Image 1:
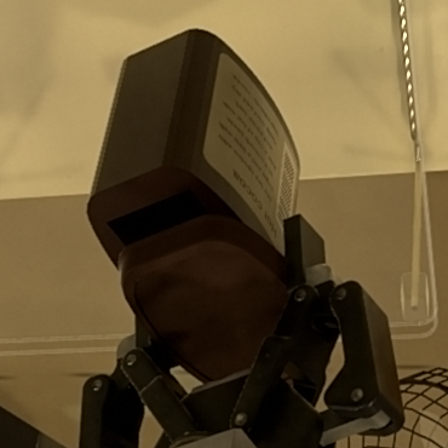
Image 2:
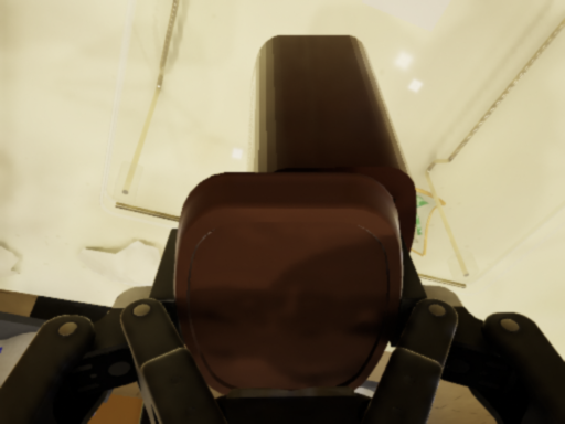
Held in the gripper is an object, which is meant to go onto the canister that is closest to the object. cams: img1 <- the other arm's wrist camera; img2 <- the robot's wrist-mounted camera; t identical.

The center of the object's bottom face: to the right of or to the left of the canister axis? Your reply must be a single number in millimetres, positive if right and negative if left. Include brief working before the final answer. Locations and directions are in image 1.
Leading end at [230, 304], canister at [189, 259]
Gap along the axis ≈ 23.8 mm
Pushed straight on, it lands at [236, 266]
Its miss has a component of 47.2 px right
Scale that way ≈ 2.34 px/mm
Offset = 47.2 / 2.34 = 20.2 mm
=> 20.2
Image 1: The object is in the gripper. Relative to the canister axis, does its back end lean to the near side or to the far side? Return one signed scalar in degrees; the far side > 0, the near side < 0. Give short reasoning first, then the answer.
If it were straight, the object would be seen about 44° from end-on
It's seen about 48° from end-on
Its back end leans 48 - 44 = 4° to the far side, so its leading end points to the near side
=> 4
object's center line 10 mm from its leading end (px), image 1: [230, 321]
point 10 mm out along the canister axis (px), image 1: [186, 275]
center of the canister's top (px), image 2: [326, 258]
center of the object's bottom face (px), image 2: [286, 293]
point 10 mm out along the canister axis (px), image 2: [329, 278]
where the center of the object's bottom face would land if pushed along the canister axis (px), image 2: [284, 239]
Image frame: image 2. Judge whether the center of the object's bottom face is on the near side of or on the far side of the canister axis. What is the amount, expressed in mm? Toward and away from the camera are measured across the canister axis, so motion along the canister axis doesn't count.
13.3 mm to the near side
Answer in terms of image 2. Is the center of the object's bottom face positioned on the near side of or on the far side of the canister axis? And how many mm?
13.3 mm to the near side
